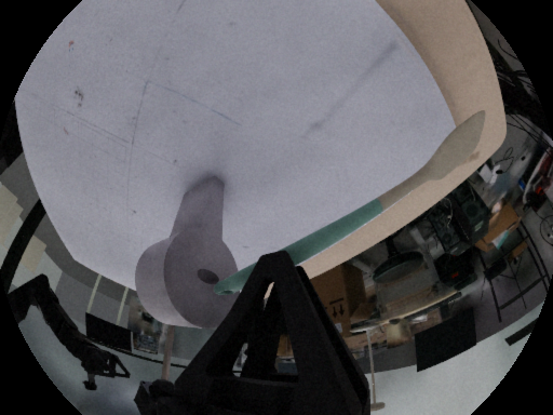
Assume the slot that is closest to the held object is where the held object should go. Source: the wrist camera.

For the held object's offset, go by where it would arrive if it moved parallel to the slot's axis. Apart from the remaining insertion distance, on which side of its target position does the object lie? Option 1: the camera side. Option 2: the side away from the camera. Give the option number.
1
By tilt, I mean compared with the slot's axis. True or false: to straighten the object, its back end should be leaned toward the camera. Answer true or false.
true
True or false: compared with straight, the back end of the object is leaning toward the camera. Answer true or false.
false
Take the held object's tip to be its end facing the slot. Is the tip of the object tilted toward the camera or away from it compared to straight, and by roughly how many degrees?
Toward the camera, 7°
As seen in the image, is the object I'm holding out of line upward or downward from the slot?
downward
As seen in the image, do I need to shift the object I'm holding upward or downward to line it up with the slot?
upward
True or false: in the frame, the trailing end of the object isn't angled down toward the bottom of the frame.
True
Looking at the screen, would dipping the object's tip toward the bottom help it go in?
No
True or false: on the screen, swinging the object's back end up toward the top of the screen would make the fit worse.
True
